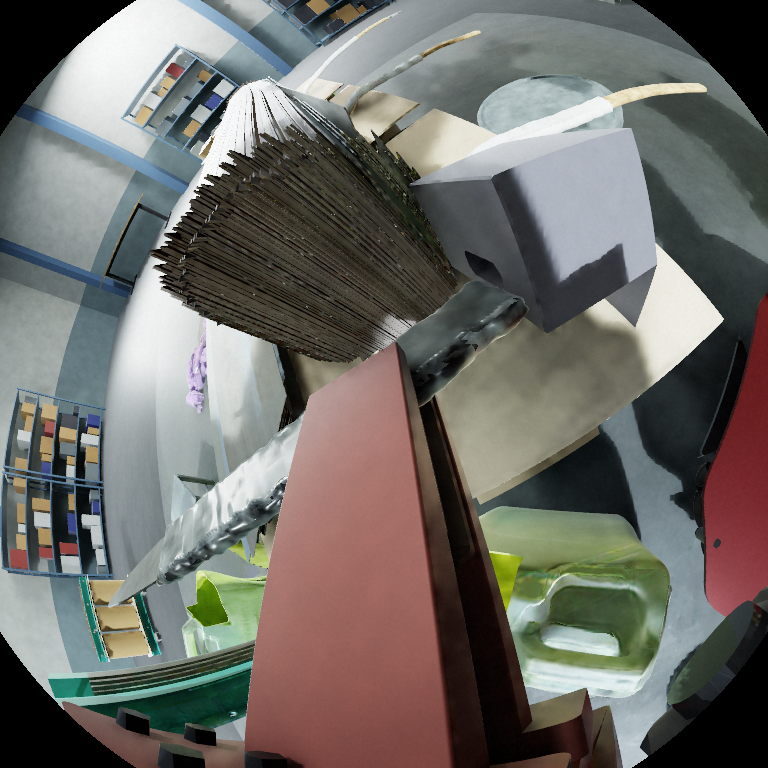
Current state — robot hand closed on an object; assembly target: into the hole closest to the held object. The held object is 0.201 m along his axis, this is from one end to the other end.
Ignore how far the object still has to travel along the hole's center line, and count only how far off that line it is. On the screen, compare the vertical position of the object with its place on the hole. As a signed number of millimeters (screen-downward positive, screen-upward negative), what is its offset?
+8.0 mm

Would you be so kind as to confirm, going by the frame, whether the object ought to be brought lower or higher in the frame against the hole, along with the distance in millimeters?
Higher, 8.0 mm

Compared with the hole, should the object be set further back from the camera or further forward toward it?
Further back

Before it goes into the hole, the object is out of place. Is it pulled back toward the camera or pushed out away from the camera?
Pulled back

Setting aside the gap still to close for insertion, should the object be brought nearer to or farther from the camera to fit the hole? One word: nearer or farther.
farther

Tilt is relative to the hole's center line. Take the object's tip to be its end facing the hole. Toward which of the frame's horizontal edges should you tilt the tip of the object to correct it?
Toward the bottom edge

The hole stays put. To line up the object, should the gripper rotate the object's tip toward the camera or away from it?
Rotate the tip 7° toward the camera.
